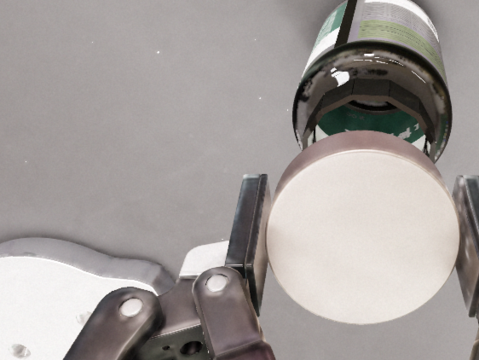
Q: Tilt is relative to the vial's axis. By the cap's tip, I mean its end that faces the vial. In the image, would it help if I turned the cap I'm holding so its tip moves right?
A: Yes
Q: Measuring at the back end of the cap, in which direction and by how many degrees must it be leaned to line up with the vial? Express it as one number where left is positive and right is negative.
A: +4°
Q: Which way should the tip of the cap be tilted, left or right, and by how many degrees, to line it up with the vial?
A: Right, 4 degrees
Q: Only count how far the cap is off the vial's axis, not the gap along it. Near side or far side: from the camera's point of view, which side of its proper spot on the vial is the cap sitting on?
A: Far side
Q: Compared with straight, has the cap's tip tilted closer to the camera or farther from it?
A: Farther from the camera.
